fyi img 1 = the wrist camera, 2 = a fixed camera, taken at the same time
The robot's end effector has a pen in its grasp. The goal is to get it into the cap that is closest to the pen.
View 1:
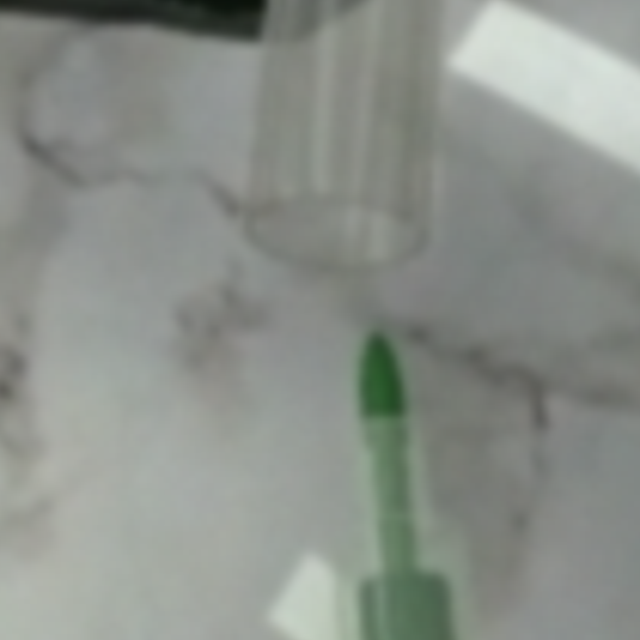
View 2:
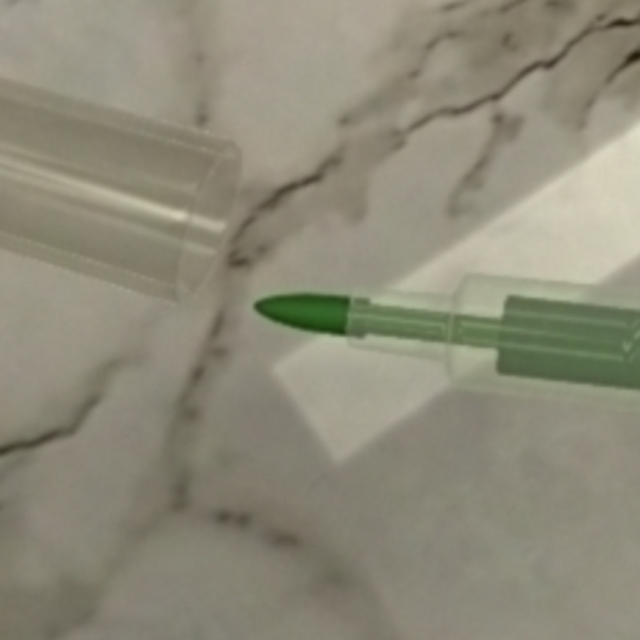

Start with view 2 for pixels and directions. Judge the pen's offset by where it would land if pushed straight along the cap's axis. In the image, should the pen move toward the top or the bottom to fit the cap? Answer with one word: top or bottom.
top

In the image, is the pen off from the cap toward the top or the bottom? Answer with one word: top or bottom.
bottom

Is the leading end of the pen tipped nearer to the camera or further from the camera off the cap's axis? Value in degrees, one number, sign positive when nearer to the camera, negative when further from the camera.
2.4

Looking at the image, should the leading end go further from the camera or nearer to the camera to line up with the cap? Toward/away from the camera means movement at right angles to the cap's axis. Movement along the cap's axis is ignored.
nearer

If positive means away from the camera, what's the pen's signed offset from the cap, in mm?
+8.0 mm
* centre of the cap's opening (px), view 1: [336, 235]
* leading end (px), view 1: [375, 331]
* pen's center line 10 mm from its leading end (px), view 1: [391, 486]
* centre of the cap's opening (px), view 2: [209, 223]
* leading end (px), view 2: [252, 305]
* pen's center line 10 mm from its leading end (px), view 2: [409, 323]
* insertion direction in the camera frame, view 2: [-0.96, -0.28, -0.02]
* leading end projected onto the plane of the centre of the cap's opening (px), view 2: [217, 295]
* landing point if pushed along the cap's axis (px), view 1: [377, 294]

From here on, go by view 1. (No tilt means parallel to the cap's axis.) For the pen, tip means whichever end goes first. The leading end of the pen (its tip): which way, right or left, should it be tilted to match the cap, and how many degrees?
Right, 8.6°

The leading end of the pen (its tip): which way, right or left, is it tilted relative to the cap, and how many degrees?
Left, 8.6°
